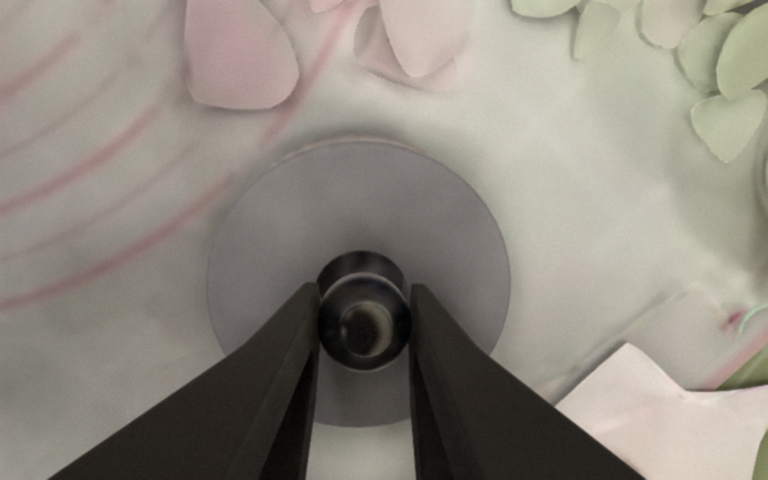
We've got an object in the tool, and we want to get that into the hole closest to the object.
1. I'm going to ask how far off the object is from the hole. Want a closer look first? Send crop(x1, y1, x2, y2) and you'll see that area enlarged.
crop(240, 160, 560, 480)
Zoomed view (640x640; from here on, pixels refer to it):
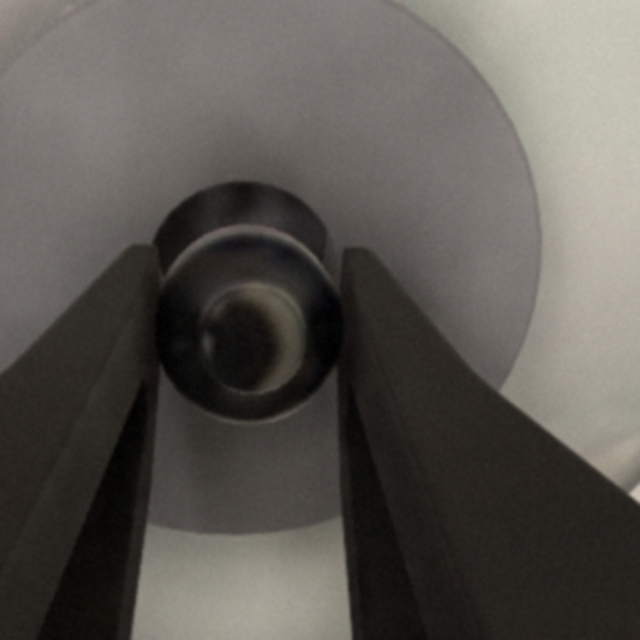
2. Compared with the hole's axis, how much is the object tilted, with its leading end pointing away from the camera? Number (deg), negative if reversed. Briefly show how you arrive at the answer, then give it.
If it were straight, the object would be seen about 24° from end-on
It's seen about 4° from end-on
Its tail end leans 24 - 4 = 20° towards the camera, so its leading end points away from the camera
Answer: 20
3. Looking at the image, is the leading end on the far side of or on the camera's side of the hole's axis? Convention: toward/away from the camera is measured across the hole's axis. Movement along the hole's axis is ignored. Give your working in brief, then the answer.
Leading end at x=246, y=314, hole at x=242, y=271
Gap along the axis ≈ 4.2 mm
Pushed straight in, it lands at x=245, y=300
Its miss has a component of 28.4 px away from the camera
Scale that way ≈ 7.73 px/mm
Offset = 28.4 / 7.73 = 3.7 mm
Answer: far side
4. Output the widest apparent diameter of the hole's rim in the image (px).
189 px
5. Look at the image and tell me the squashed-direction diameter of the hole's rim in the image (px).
176 px
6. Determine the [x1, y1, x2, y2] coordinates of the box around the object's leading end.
[157, 225, 335, 403]
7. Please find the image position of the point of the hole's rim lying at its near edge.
x=236, y=180
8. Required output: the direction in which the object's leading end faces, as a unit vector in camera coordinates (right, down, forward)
[-0.06, 0.07, 1.00]
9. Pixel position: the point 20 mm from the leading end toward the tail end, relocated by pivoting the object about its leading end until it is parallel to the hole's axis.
x=251, y=395
